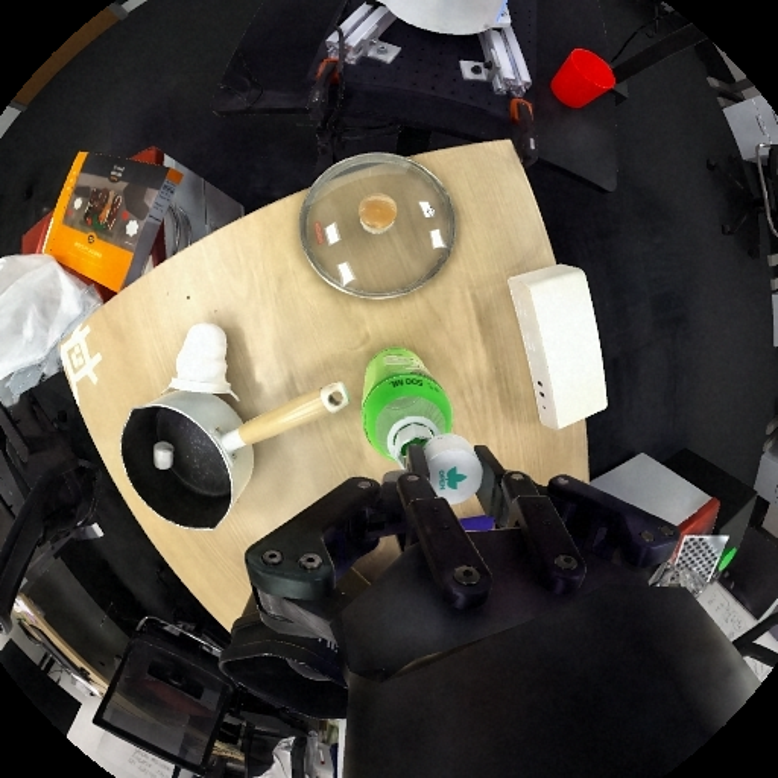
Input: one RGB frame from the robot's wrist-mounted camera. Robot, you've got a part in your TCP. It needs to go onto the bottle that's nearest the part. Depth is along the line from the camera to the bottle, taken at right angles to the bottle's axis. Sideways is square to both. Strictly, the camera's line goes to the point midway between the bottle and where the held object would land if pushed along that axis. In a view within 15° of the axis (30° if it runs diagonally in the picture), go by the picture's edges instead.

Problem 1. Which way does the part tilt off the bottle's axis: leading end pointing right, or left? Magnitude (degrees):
right, 2°
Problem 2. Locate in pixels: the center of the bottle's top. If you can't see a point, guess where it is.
[417, 455]
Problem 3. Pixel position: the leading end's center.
[446, 460]
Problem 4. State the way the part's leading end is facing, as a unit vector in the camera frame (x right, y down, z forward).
[0.01, -0.22, 0.98]
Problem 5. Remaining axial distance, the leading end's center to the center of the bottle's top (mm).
9.2 mm
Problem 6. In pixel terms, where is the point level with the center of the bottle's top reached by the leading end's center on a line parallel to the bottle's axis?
[443, 452]
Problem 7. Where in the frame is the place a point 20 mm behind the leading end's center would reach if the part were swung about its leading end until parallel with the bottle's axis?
[454, 479]
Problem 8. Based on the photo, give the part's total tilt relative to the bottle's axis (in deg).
4°
